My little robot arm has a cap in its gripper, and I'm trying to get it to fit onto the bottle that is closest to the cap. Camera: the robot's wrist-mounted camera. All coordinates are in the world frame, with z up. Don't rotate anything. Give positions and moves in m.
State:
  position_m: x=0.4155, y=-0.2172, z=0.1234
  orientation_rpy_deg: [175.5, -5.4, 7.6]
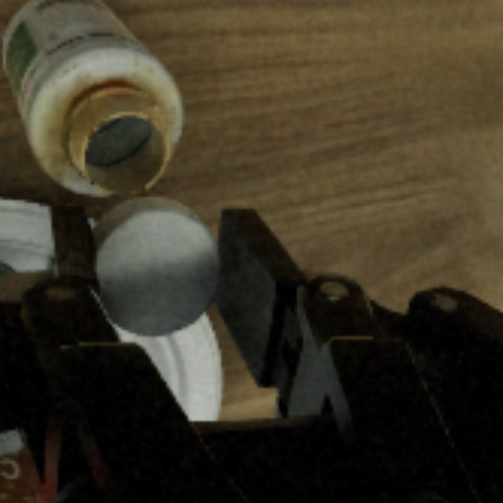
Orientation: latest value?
[175.5, -5.4, 7.6]
